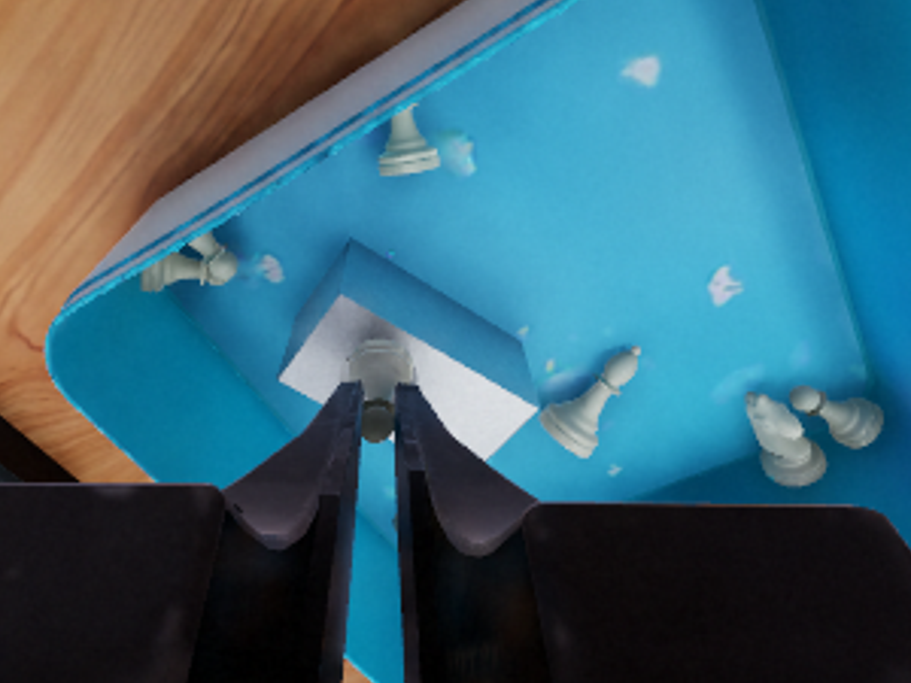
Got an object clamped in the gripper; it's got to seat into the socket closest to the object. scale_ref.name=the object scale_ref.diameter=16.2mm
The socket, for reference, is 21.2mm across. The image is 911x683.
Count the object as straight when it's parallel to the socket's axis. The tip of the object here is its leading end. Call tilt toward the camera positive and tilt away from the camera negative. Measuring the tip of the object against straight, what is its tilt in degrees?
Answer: +10.6°

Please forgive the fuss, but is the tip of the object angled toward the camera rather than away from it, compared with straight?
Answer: Yes

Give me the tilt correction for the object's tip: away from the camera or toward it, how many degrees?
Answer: Away from the camera, 10.6°

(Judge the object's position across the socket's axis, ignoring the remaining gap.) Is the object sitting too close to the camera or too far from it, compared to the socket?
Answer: Too close

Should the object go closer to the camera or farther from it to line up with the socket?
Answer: Farther
